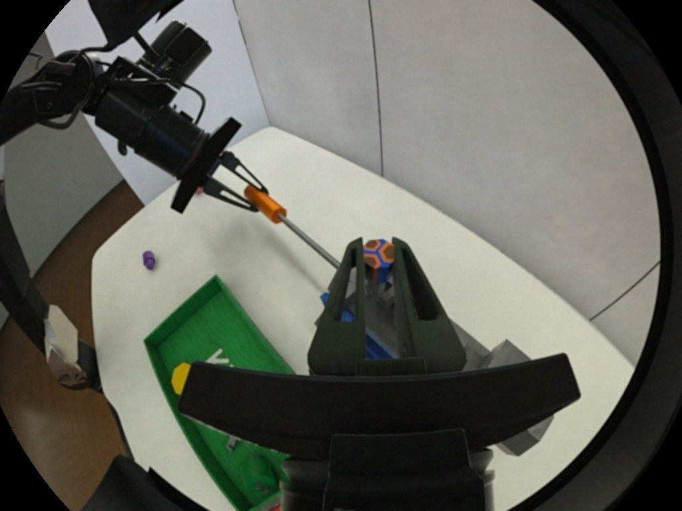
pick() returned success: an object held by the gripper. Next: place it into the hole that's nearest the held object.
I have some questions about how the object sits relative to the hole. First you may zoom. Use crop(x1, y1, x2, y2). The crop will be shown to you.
crop(320, 240, 420, 340)
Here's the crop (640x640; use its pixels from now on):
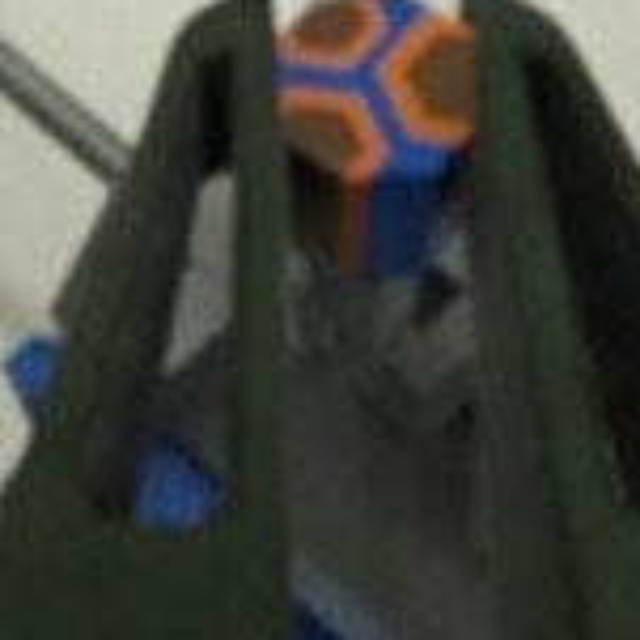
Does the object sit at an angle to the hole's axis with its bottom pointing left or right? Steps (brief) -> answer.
Bottom at (357, 338)
30 mm back along its center line: (369, 168)
If it were straight, that would be at (352, 162)
The difference has a component of 17.1 px right
At about 12.79 px/mm, that's 17.1 / 12.79 = 1.3 mm
Its top leans asin(1.3 / 30) = 2° that way, so its bottom points left
=> left
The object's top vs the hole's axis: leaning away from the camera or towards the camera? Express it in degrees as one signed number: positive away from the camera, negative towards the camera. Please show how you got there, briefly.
If it were straight, the object would be seen about 27° from end-on
It's seen about 26° from end-on
Its top leans 27 - 26 = 1° towards the camera, so its bottom points away from the camera
=> -1
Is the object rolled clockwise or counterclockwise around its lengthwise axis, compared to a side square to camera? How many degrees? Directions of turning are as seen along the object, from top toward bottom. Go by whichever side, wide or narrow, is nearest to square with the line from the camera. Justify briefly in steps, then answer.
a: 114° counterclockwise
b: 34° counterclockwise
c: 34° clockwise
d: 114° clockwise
Across its bottom, its midline runs from (324, 314) to (391, 362)
Square to the camera, that would run from (315, 335) to (400, 340)
So it's rolled about 34° clockwise
=> c
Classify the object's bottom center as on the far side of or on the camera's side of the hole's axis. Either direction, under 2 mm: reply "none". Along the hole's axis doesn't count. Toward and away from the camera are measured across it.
camera's side
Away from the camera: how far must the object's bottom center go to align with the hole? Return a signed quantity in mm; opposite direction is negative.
7.2
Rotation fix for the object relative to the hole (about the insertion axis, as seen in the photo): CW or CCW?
CW
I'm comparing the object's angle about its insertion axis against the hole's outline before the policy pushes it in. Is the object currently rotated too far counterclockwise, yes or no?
Yes.
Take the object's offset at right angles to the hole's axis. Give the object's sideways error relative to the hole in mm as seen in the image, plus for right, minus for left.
-5.3 mm
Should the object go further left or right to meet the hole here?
right
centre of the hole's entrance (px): (412, 284)
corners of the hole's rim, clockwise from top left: (356, 279), (403, 235), (469, 288), (422, 334)
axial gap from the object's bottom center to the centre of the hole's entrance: 2.7 mm
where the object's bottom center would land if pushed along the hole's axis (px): (358, 351)
